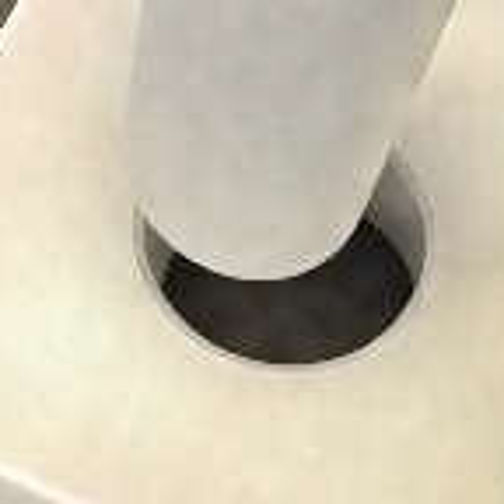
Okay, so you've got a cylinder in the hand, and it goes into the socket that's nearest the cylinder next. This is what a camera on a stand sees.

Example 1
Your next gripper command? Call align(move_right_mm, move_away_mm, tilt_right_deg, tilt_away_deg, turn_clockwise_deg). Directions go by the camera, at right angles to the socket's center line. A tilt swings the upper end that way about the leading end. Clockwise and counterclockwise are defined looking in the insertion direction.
align(2.0, -2.0, -9, 11, 0)
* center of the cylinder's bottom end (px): [247, 159]
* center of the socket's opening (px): [286, 234]
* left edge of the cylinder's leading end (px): [121, 152]
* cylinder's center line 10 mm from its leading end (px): [268, 87]
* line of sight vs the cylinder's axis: 24°
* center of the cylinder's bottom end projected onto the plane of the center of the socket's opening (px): [251, 205]
